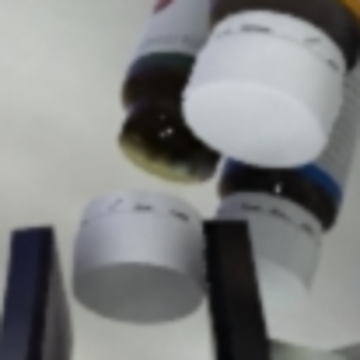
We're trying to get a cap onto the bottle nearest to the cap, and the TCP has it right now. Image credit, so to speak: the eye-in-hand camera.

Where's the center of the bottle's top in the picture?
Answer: (166, 155)

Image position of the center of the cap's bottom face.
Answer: (142, 223)

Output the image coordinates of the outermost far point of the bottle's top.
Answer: (158, 177)

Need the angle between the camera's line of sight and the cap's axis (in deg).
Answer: 58 degrees

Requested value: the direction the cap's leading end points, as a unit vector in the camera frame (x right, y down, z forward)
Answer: [0.10, -0.82, 0.57]

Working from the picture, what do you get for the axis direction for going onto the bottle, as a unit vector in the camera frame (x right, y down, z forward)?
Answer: [0.35, -0.83, 0.44]

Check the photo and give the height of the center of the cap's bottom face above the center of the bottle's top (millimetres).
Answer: 15.4 mm

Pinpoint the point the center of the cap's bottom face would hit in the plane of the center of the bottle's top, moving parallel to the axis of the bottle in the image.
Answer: (171, 147)

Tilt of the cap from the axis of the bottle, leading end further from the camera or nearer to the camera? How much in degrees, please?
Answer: further, 8 degrees

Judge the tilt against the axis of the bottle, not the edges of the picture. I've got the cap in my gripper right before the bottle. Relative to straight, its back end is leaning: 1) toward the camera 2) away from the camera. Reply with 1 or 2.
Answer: 1

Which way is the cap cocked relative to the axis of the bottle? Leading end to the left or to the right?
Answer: left

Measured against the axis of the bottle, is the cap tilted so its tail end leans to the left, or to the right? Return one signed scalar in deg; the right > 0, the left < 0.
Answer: 14

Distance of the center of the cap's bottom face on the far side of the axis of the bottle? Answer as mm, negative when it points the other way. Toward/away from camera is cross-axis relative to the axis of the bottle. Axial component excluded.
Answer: -3.3
